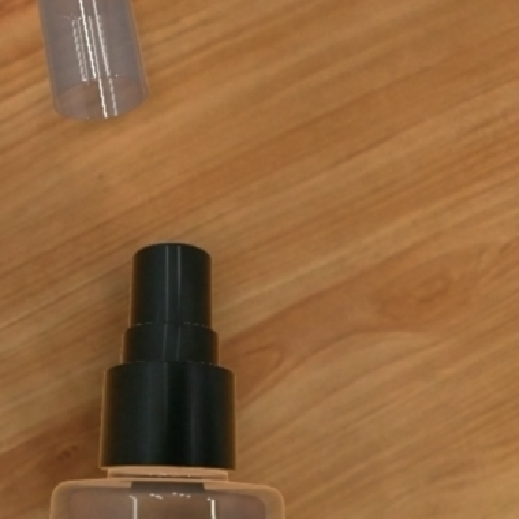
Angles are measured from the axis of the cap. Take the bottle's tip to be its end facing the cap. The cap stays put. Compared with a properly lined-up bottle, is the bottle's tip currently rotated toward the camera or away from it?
The tip is rotated 13° away from the camera.
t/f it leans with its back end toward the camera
true
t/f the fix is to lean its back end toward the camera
false
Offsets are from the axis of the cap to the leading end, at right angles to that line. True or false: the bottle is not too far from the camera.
True
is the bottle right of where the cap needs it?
yes
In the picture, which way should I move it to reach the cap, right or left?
left
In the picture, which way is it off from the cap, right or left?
right
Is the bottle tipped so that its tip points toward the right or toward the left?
Its tip points toward the right.
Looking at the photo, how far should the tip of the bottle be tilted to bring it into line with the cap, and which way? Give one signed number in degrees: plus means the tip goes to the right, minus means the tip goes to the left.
-11°
